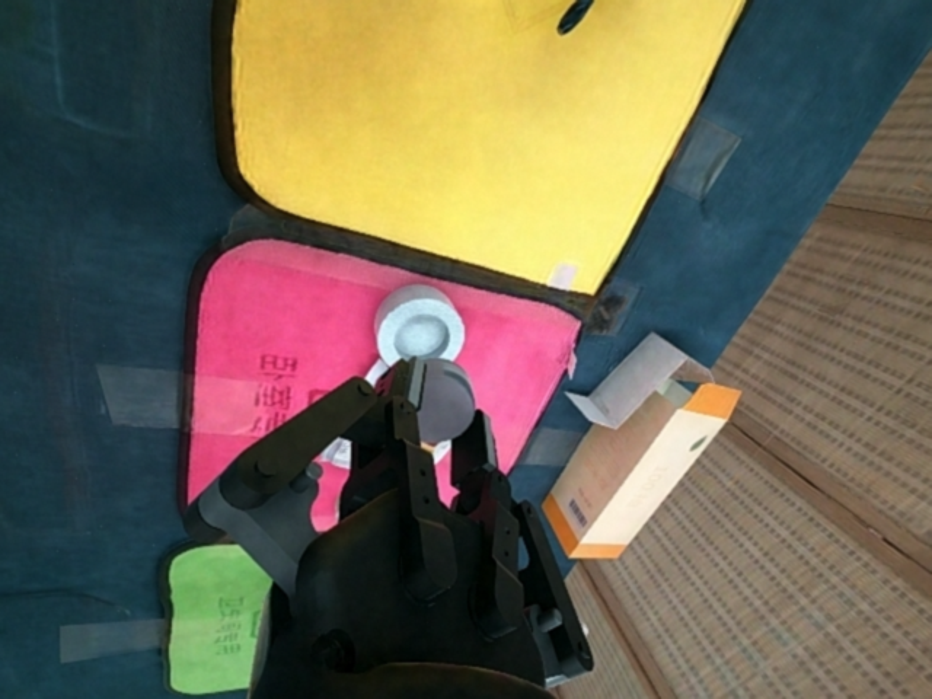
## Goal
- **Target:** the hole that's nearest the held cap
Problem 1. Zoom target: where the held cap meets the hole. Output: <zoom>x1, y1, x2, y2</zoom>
<zoom>310, 230, 510, 430</zoom>
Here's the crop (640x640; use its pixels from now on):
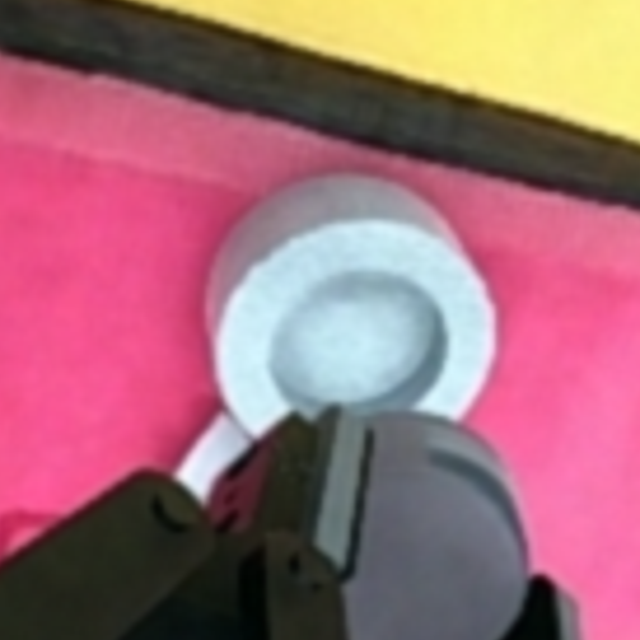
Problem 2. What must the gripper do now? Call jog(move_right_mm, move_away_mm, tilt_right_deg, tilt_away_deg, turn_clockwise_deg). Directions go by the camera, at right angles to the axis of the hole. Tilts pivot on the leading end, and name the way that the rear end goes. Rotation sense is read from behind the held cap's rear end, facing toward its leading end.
jog(3.5, 13.1, 8, 9, 0)
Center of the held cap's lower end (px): x=400, y=515
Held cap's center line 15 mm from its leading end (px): x=404, y=564
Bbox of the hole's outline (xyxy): [268, 269, 448, 429]
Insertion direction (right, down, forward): [-0.27, -0.49, 0.83]
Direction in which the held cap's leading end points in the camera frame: [-0.11, -0.41, 0.91]
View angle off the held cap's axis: 30°
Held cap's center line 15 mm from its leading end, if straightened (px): x=420, y=571
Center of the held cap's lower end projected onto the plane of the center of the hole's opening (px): x=326, y=308
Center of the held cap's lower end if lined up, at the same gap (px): x=441, y=564
